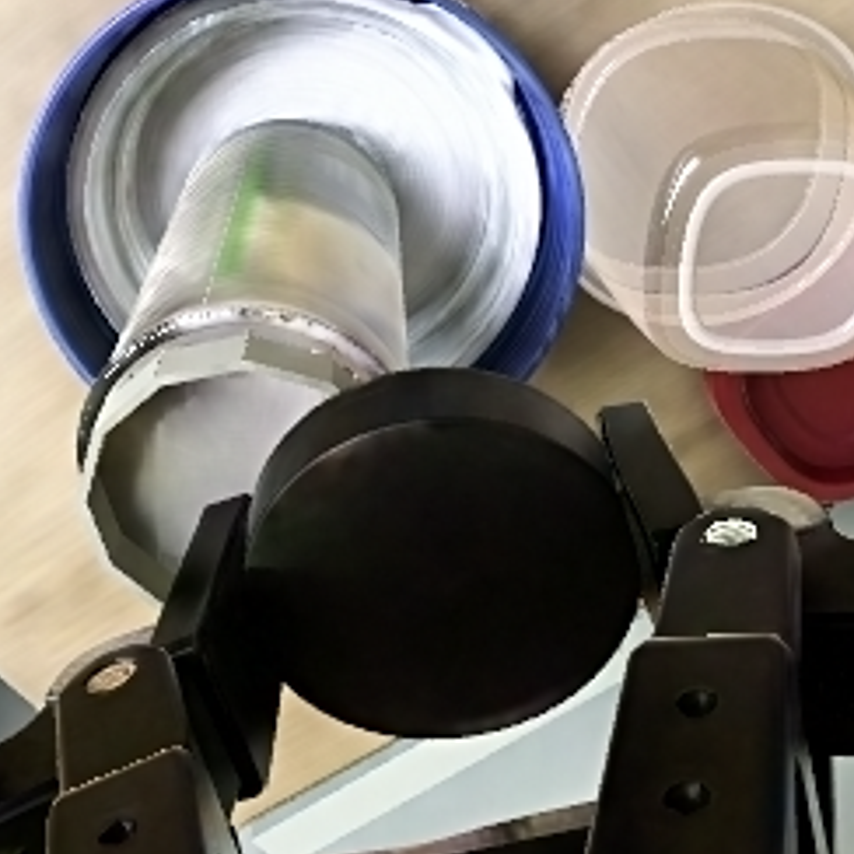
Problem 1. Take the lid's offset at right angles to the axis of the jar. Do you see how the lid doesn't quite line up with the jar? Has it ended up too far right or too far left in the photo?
It's ended up too far right.
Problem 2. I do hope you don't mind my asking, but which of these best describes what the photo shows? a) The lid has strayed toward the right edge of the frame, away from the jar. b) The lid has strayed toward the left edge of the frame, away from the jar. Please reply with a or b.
a
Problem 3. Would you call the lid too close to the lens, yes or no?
No
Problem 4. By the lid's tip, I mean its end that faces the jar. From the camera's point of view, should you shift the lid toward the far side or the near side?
The near side
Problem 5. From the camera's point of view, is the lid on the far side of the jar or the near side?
The far side
